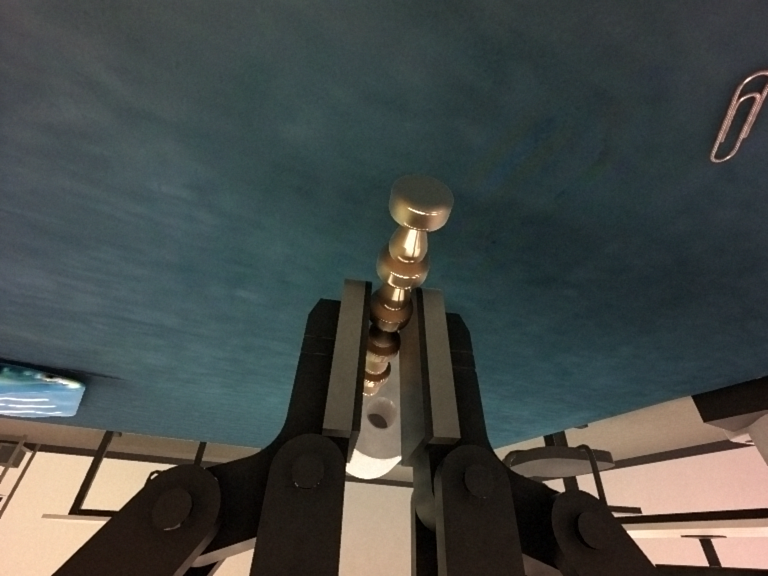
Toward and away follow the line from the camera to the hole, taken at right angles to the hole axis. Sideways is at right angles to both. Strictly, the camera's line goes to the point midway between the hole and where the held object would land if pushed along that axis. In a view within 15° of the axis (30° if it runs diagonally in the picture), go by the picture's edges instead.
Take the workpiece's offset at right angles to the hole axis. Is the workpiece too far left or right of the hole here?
left

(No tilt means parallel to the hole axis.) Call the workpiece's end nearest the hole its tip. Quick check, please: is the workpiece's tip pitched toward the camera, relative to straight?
Yes

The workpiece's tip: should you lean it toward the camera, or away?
away

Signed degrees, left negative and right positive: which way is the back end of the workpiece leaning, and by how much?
-2°

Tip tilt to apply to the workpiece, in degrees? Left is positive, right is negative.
+2°
